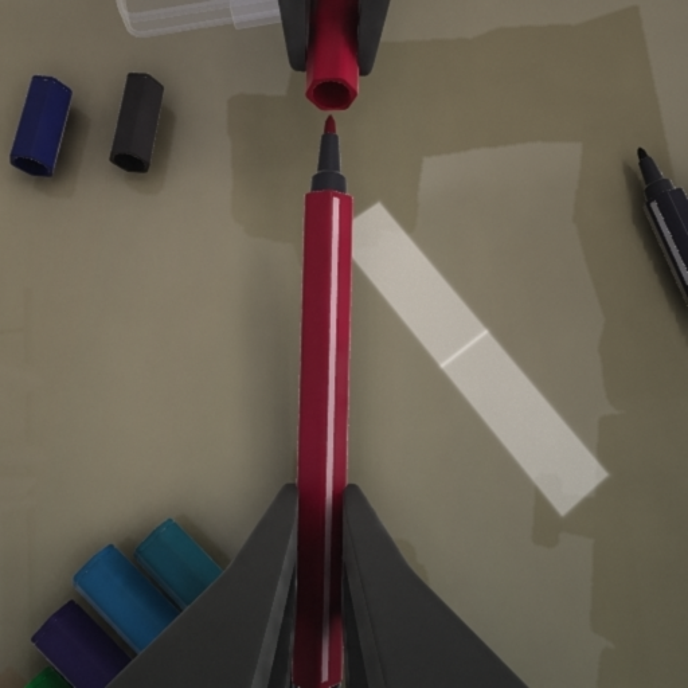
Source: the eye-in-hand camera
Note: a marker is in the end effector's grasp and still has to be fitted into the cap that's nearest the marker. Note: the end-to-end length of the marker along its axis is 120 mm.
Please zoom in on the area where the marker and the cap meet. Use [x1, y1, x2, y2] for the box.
[160, 10, 430, 280]
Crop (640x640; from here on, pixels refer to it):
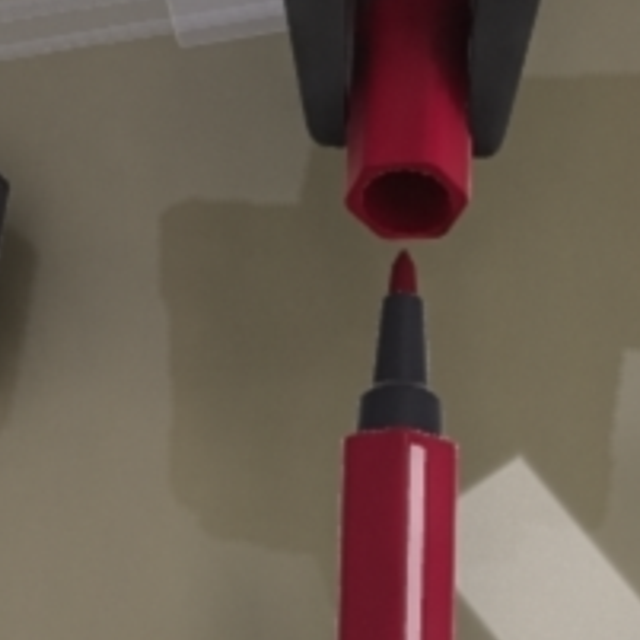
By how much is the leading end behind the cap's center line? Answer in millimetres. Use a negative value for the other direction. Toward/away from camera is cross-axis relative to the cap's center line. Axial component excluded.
-4
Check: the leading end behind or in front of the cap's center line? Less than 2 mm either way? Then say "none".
in front
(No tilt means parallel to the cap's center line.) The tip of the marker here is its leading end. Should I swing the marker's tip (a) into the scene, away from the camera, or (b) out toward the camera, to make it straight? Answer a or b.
a
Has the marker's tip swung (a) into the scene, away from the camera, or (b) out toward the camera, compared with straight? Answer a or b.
b
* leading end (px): (403, 249)
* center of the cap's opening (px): (406, 204)
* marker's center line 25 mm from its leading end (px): (397, 532)
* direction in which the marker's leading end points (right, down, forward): [0.02, -1.00, 0.03]
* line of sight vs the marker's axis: 64°
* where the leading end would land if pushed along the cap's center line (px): (407, 173)
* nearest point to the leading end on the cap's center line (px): (403, 277)
